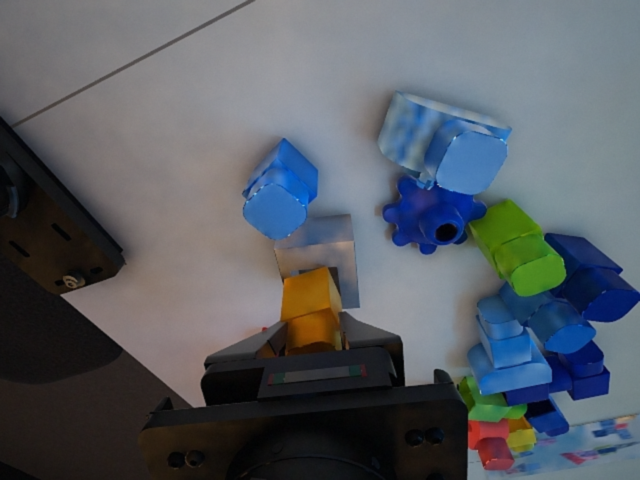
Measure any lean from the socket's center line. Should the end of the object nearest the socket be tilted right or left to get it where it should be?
right
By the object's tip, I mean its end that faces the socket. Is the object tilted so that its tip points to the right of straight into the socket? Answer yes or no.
no
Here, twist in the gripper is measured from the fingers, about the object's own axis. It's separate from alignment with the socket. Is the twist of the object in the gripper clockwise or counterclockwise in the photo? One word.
counterclockwise
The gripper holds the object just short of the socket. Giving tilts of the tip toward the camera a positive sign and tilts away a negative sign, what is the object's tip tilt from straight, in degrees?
-2°
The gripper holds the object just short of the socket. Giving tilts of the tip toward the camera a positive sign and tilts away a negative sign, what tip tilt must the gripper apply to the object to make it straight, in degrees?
+2°
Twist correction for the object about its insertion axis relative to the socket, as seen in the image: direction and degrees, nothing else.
clockwise 12°
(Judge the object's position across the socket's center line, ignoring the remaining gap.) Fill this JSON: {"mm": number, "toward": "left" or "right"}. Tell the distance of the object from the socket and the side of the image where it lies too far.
{"mm": 2.4, "toward": "left"}
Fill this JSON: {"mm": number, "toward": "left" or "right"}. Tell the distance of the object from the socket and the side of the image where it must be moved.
{"mm": 2.4, "toward": "right"}
